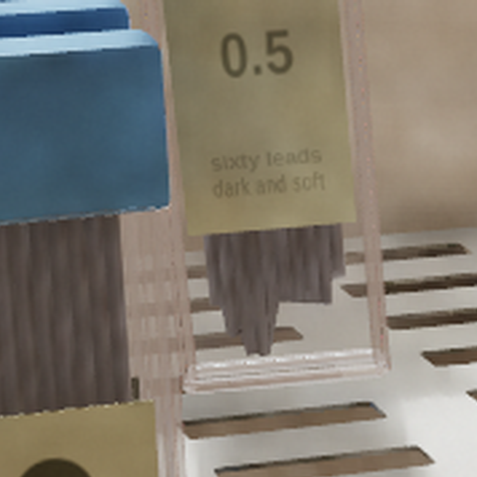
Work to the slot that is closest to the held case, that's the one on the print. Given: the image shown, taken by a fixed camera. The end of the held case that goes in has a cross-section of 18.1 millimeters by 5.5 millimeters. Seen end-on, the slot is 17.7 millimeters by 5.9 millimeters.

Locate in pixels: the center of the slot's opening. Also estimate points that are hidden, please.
(282, 420)
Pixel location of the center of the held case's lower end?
(286, 376)
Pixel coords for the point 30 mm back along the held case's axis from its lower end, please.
(254, 38)
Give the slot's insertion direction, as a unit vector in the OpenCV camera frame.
[0.01, 0.94, 0.33]
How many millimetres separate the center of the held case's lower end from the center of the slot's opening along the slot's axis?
2.6 mm
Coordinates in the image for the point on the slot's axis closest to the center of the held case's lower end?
(281, 390)
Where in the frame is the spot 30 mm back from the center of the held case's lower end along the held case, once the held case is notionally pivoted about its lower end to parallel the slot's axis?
(271, 30)
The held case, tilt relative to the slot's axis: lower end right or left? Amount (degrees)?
right, 3 deg
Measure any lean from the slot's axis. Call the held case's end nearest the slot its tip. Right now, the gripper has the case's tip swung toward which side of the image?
Right
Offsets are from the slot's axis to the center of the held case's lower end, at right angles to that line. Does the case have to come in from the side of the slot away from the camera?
Yes
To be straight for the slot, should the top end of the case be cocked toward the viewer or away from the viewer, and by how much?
Away from the viewer, 6°
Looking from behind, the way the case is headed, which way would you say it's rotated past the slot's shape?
Clockwise.
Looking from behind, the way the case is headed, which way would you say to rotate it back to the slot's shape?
Counterclockwise.
